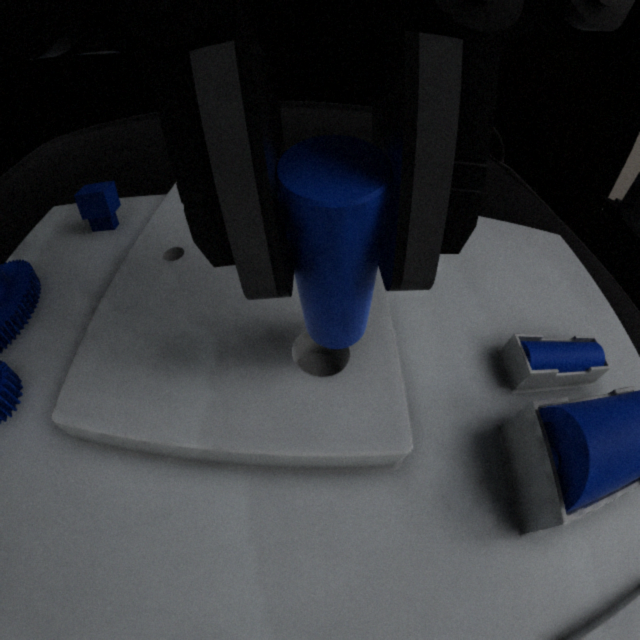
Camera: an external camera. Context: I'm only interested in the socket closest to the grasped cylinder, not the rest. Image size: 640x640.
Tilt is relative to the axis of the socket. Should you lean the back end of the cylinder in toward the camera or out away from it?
away
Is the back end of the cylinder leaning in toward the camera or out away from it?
toward
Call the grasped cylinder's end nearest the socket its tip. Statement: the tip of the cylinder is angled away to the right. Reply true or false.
true
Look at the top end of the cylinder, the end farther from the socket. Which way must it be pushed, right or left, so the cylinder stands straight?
Right
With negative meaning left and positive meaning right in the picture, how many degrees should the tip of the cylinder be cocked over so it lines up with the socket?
-5°
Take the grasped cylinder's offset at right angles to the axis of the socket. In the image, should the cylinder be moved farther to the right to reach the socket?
No
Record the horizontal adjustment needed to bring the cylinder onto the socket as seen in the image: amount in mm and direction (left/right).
2.6 mm left
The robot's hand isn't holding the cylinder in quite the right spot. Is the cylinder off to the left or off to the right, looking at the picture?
It's off to the right.
